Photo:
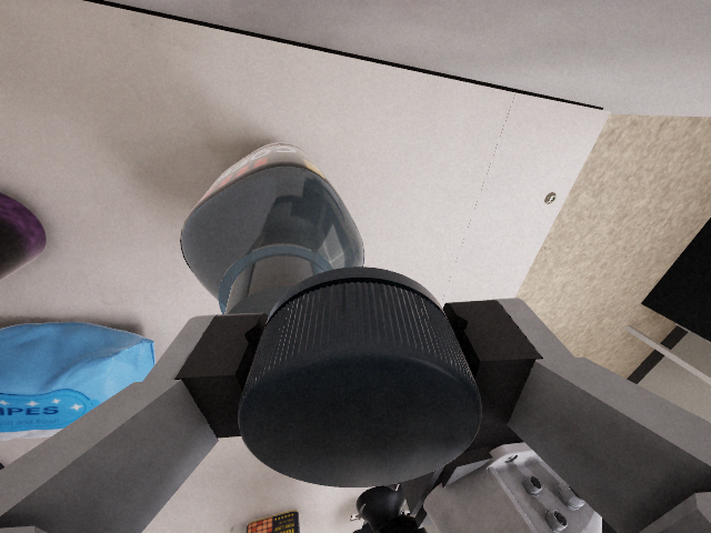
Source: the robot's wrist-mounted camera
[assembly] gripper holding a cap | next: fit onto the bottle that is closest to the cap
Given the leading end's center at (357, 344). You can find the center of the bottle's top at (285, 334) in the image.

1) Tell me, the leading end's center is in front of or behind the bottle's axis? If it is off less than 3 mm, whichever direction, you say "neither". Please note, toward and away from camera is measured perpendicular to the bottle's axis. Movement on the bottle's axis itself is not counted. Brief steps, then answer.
Leading end at (357, 344), bottle at (285, 334)
Gap along the axis ≈ 17.5 mm
Pushed straight on, it lands at (341, 296)
Its miss has a component of 27.1 px toward the viewer
Scale that way ≈ 2.77 px/mm
Offset = 27.1 / 2.77 = 9.8 mm
So: In front

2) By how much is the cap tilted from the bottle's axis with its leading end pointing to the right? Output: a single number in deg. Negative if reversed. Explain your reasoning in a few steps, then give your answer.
Leading end at (357, 344)
10 mm back along its center line: (359, 385)
If it were straight, that would be at (370, 384)
The difference has a component of 11.6 px to the left
At about 5.38 px/mm, that's 11.6 / 5.38 = 2.2 mm
Its rear end leans asin(2.2 / 10) = 13° that way, so its leading end points to the right
So: 13

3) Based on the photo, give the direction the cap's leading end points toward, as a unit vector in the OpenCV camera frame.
[-0.03, -0.51, 0.86]

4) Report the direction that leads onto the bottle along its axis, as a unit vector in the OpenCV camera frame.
[-0.24, -0.50, 0.83]
